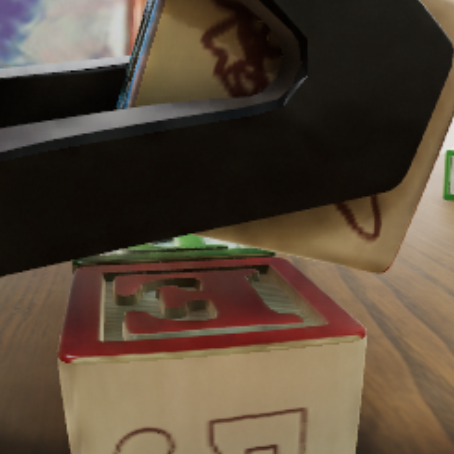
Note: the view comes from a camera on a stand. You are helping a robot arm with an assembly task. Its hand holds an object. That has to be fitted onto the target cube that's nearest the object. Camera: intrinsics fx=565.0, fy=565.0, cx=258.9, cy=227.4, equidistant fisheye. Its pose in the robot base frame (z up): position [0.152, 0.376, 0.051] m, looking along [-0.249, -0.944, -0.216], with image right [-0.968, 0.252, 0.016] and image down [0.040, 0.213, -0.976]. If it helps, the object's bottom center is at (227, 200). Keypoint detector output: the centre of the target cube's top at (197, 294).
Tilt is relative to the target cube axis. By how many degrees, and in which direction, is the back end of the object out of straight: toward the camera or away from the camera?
9°, toward the camera
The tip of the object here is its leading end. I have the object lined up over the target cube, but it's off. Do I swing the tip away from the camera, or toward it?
Toward the camera.
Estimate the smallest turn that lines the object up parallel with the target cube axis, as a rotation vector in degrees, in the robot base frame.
[11, 15, 0]
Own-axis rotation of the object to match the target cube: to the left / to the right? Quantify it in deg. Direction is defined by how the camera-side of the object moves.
0 deg
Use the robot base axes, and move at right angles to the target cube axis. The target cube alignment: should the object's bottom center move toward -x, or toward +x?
+x
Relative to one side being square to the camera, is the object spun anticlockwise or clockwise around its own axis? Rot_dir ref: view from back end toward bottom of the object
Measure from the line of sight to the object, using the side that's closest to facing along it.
anticlockwise
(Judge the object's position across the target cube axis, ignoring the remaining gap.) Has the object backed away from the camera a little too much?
Yes
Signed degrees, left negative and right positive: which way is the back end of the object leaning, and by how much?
+17°
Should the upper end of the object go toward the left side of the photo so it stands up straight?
Yes
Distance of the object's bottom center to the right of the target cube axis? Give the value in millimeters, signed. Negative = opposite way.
3.5
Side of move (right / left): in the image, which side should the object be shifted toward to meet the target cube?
Left
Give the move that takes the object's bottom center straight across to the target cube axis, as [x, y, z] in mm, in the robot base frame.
[4.3, 4.5, 0.0]
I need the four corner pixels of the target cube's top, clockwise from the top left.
(72, 264), (286, 253), (378, 333), (51, 360)
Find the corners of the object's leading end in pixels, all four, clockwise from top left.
(108, 138), (305, 187), (385, 282), (97, 222)
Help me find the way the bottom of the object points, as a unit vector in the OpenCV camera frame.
[-0.31, 0.89, 0.32]
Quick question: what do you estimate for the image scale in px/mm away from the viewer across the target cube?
2.9
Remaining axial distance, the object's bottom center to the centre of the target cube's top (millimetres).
10.0 mm
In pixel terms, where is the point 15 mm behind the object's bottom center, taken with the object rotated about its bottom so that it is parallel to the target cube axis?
(228, 72)
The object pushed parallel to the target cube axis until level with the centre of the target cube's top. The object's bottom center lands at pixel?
(227, 280)
